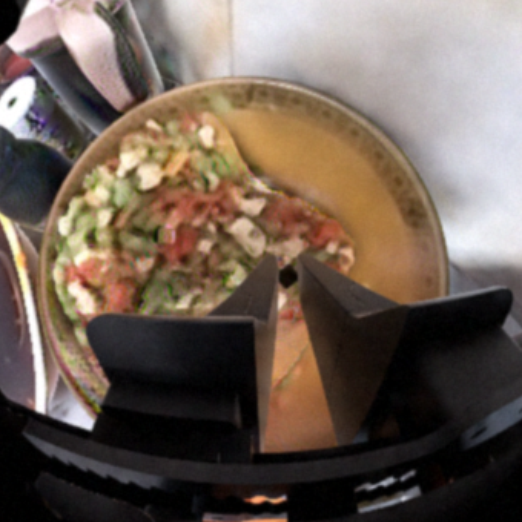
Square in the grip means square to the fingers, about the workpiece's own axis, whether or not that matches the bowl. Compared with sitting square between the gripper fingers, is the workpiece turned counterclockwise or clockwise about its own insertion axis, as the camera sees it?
Counterclockwise
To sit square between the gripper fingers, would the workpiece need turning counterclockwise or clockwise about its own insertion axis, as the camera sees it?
Clockwise
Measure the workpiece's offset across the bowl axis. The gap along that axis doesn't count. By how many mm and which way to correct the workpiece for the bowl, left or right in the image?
20.0 mm left
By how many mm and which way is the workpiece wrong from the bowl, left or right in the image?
20.0 mm right
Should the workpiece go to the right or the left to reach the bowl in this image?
The left
